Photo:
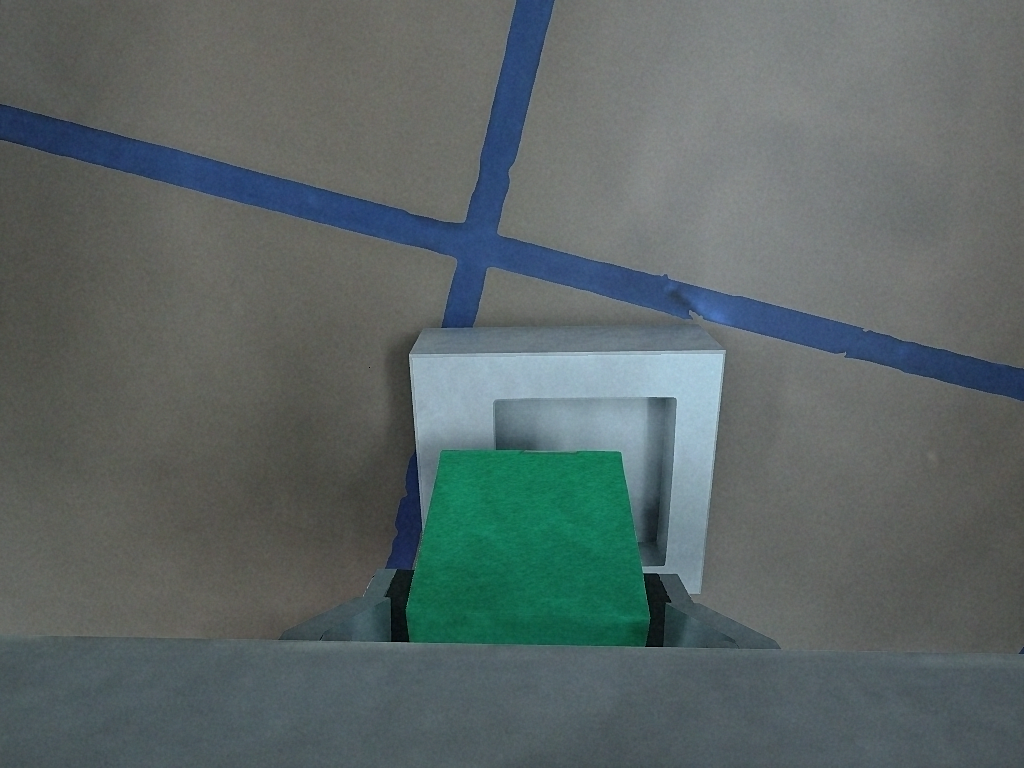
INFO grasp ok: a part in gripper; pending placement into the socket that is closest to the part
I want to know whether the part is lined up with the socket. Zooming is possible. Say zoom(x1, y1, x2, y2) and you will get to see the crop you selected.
zoom(270, 230, 780, 740)
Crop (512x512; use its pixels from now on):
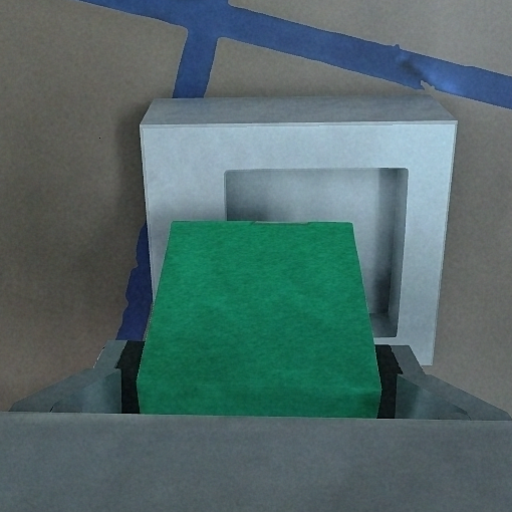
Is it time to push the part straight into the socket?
Not yet. Tilt the part's tail end 11° toward the viewer, pivoting on its leading end. Shift the part 16.0 mm to the right and 2.4 mm toward the viewer. Then push it straight in.
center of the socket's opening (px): (313, 257)
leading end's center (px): (260, 296)
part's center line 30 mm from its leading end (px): (263, 387)
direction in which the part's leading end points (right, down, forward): [0.01, -0.52, 0.85]
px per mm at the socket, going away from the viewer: 3.0
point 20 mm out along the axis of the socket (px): (321, 295)
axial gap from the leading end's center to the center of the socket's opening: 13.4 mm
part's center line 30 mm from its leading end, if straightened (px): (263, 368)
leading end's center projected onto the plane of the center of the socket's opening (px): (260, 270)
